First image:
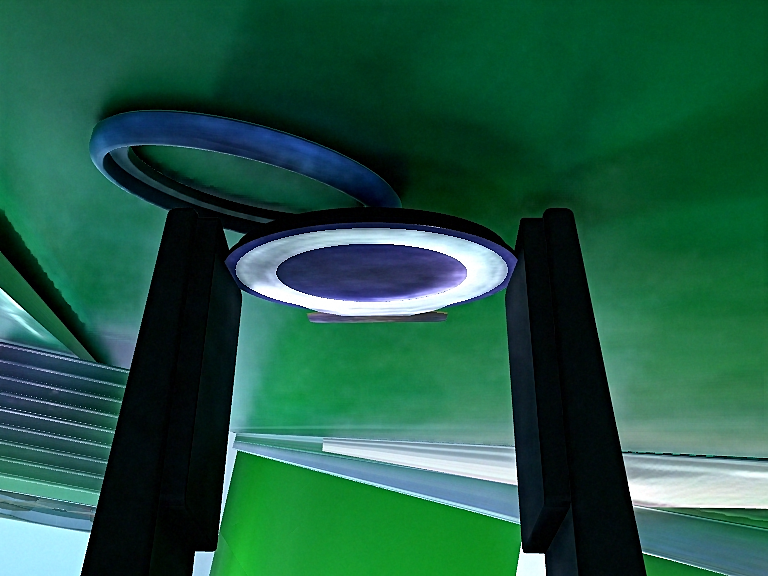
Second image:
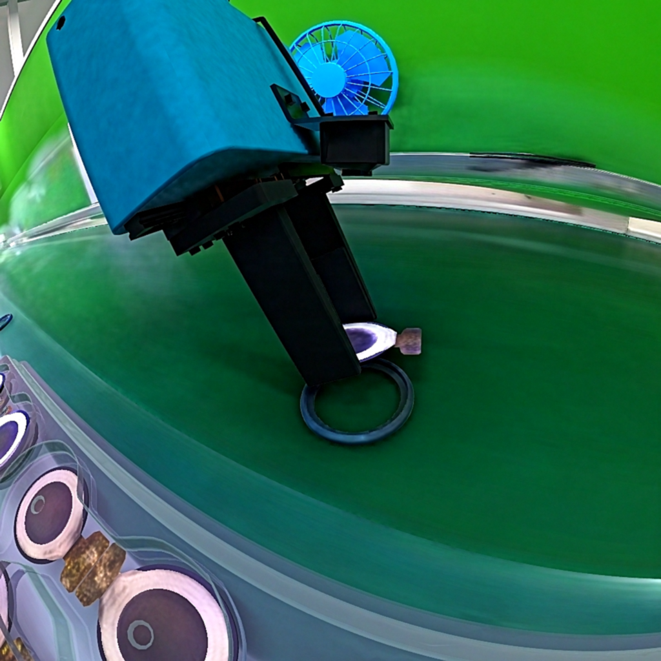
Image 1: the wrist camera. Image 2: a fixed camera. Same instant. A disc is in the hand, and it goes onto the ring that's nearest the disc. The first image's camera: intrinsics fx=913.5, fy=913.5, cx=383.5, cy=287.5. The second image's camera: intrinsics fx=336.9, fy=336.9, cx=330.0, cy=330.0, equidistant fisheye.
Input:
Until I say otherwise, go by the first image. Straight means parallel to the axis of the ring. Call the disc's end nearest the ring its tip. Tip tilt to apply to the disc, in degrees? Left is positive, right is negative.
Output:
-10.5°
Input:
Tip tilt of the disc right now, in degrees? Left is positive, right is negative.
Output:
+10.5°
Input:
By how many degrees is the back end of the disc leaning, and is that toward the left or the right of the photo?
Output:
10.5°, toward the right.
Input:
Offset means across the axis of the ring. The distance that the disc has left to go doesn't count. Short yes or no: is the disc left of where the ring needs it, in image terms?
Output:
No
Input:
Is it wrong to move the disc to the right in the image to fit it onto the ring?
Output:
Yes
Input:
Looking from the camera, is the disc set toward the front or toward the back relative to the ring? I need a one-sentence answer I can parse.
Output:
It is set toward the front.
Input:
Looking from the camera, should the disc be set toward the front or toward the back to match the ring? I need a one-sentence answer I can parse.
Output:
It should be set toward the back.
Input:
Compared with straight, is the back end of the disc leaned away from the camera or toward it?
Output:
Toward the camera
